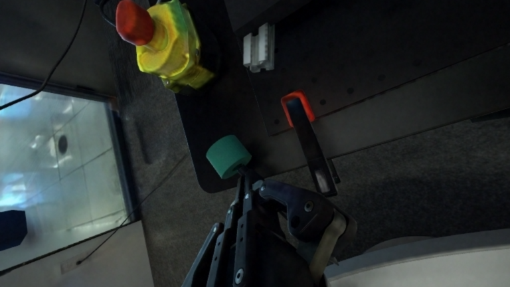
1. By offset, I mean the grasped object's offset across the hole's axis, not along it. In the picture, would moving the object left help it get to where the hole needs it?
Yes

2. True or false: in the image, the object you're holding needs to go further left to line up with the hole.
True

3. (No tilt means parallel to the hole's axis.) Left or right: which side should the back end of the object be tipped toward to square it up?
Left

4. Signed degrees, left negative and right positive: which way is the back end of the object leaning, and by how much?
+8°

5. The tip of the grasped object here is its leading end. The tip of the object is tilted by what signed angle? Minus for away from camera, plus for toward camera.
+16°

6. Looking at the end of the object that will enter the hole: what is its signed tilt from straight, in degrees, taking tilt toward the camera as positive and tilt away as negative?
16°
